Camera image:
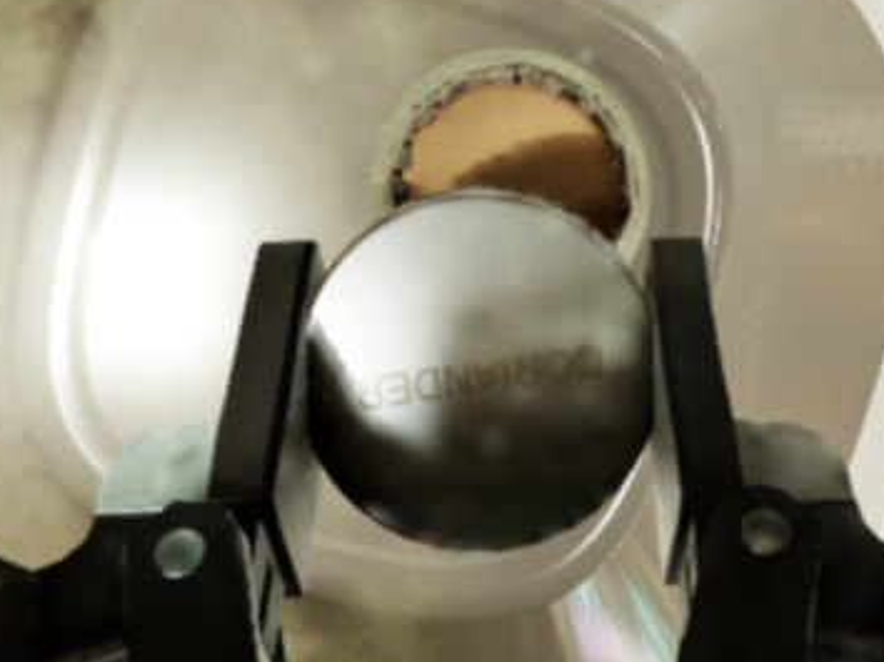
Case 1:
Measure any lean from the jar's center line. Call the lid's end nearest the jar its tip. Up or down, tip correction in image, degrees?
Up 4°

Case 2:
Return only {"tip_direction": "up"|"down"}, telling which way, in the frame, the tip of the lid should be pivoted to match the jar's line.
{"tip_direction": "up"}

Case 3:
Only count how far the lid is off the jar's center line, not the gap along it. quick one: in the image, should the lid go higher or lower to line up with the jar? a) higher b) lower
a

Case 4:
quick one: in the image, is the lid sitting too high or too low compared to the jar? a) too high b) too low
b

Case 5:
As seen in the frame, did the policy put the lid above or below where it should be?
Below

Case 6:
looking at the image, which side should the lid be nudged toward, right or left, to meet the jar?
right

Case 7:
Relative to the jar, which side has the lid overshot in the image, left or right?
Left

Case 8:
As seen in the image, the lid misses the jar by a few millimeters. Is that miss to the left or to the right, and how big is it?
To the left, 3.5 mm
